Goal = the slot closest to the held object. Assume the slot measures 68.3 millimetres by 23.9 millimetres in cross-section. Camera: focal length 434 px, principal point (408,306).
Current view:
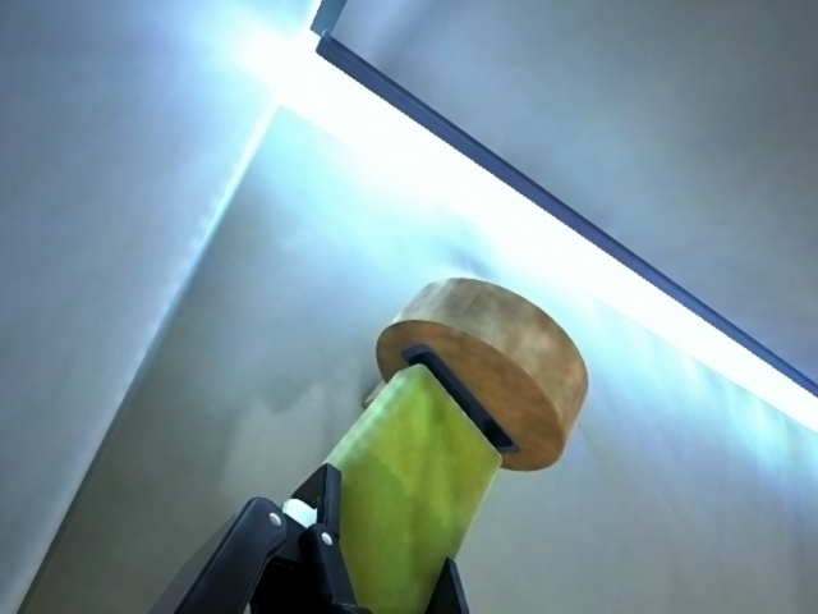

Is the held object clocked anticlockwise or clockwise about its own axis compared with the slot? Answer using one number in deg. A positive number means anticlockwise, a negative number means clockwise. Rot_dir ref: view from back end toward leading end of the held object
0
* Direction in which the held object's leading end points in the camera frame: [0.52, -0.55, 0.65]
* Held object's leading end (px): (451,413)
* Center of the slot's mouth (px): (459,401)
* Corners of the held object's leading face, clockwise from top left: (399,370), (424,360), (504,456), (476,459)

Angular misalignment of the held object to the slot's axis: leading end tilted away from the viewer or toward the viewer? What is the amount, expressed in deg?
6° away

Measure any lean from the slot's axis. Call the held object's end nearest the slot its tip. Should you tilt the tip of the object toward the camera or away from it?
toward

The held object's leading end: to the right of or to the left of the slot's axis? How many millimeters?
0.4 mm left
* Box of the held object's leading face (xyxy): [399, 360, 504, 459]
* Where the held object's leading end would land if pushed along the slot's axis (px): (459,401)
